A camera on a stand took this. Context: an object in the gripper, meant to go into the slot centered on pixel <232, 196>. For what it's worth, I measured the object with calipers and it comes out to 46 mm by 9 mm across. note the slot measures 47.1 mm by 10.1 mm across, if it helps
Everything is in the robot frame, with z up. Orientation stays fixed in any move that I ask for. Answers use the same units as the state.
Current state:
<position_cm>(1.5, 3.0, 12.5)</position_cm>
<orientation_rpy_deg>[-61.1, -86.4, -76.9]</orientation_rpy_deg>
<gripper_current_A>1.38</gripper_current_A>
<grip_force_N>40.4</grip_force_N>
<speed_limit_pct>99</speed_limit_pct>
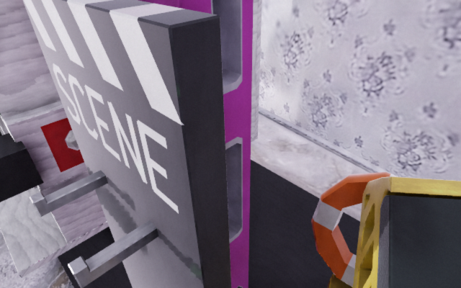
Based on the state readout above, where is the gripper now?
(1.5, 3.0, 12.5)
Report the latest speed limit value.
99%
